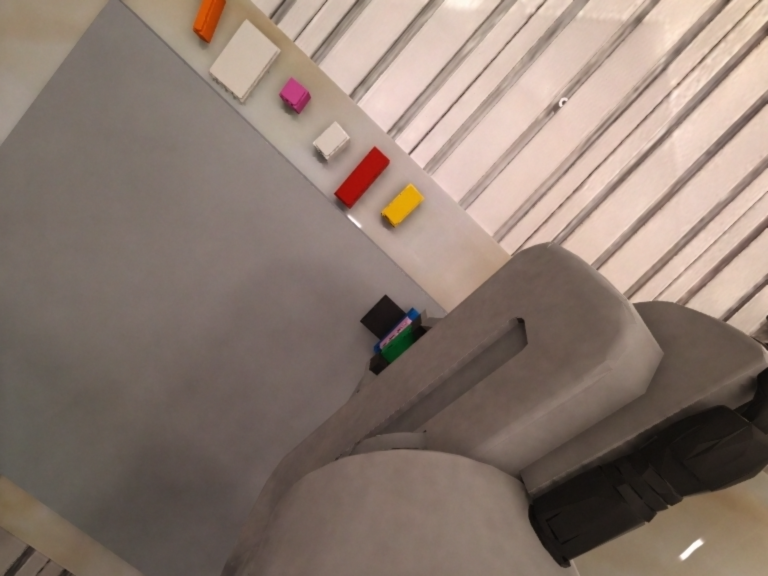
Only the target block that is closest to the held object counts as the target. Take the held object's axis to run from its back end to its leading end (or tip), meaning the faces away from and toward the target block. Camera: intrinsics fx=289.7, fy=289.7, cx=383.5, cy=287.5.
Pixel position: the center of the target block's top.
x=401, y=341
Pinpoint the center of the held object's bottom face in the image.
x=405, y=341
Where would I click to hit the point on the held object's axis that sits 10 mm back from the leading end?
x=404, y=348
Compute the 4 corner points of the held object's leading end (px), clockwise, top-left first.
x=382, y=347, x=414, y=319, x=430, y=335, x=397, y=362
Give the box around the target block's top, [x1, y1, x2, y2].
[381, 321, 421, 360]
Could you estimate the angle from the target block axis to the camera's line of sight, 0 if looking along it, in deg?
19 degrees
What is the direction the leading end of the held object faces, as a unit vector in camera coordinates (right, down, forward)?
[0.15, -0.27, 0.95]
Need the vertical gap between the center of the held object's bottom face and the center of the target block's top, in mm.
20.6 mm
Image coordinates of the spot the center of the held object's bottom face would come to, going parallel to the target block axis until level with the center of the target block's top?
x=403, y=333
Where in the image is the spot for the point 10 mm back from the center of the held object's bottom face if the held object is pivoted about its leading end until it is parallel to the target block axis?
x=407, y=346
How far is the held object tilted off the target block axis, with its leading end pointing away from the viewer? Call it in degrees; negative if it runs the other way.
-5
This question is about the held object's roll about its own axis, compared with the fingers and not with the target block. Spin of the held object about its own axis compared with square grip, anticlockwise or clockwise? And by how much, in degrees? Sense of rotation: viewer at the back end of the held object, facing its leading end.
clockwise, 1 degree
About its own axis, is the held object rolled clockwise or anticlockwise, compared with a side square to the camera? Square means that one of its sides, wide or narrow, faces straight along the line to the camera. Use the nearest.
clockwise
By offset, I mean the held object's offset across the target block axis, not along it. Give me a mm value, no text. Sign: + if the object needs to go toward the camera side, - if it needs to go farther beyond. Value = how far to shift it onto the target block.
-6.0
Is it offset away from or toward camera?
Toward
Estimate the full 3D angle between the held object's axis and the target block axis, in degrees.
12 degrees
